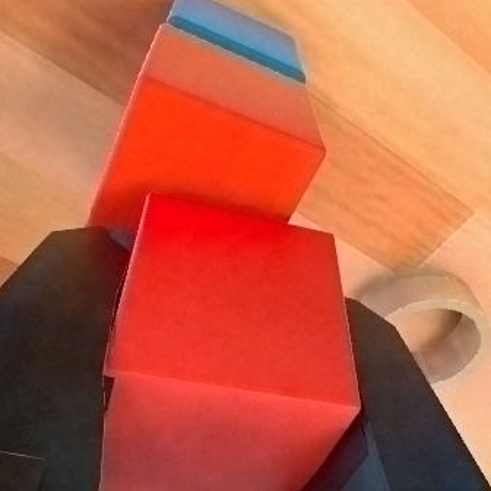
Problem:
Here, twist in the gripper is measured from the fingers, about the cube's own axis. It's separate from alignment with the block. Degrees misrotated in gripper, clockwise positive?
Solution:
-6°
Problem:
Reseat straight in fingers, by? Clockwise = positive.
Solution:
+6°
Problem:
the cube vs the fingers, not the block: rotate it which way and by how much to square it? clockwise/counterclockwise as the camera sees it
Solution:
clockwise, 6°
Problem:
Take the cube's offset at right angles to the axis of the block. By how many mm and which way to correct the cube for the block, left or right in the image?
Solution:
9 mm left
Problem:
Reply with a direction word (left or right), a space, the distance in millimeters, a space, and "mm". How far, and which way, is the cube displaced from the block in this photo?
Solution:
right 9 mm
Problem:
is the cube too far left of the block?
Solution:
no
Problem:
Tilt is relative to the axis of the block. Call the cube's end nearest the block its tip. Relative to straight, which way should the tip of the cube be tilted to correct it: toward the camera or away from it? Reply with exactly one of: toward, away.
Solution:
away
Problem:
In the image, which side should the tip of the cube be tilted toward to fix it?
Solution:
Left
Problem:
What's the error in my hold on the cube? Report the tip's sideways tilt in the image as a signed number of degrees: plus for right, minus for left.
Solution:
2°
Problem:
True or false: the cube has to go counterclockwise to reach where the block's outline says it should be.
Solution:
False.
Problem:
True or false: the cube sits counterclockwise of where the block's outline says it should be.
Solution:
True.
